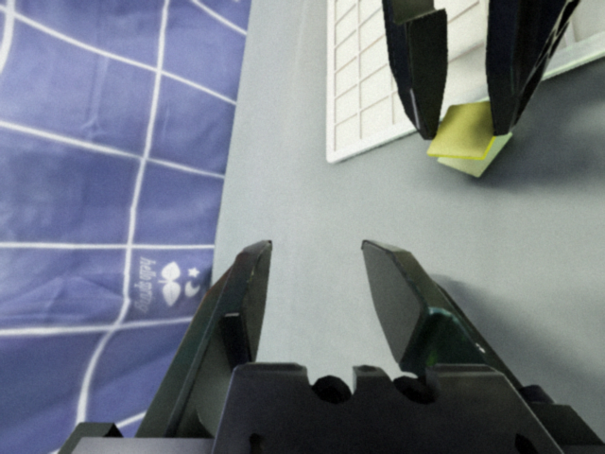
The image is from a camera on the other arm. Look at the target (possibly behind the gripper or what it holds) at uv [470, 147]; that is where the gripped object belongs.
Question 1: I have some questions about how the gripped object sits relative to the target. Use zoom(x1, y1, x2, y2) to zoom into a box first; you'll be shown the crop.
zoom(400, 80, 580, 260)
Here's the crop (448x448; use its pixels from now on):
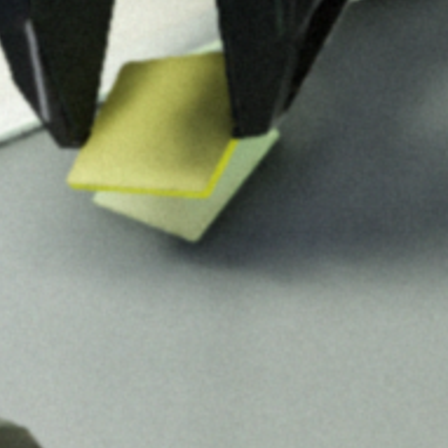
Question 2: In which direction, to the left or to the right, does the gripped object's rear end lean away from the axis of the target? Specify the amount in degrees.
left, 4.6 degrees
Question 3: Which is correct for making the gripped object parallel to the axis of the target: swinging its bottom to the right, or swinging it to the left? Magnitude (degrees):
left, 4.6 degrees
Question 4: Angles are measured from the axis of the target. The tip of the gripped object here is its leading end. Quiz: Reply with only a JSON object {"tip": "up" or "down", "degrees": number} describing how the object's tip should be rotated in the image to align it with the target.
{"tip": "up", "degrees": 8.3}
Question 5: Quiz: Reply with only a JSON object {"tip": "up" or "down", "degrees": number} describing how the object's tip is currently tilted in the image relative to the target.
{"tip": "down", "degrees": 8.3}
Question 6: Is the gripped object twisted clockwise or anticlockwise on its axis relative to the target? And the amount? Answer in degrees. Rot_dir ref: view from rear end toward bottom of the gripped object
anticlockwise, 12.2 degrees
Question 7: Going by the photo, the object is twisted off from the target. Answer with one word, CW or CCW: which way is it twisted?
CCW
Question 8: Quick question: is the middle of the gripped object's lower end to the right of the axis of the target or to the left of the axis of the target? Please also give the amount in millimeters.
right, 4 mm
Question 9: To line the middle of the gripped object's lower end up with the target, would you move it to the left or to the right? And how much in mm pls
left, 4 mm
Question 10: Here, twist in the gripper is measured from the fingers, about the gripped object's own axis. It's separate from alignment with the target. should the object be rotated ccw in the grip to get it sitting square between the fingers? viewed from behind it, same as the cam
yes
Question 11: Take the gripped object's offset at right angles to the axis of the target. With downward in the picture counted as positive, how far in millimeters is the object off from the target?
+6 mm
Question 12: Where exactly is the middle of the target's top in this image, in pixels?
(175, 168)
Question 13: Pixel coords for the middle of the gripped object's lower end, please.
(165, 129)
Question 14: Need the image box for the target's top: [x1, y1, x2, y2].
[90, 101, 280, 239]
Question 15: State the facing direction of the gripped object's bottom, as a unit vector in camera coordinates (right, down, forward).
[0.79, 0.24, 0.56]
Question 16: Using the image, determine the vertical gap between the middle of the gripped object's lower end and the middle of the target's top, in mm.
32 mm
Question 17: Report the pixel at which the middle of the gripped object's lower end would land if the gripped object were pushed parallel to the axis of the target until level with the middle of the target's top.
(199, 182)
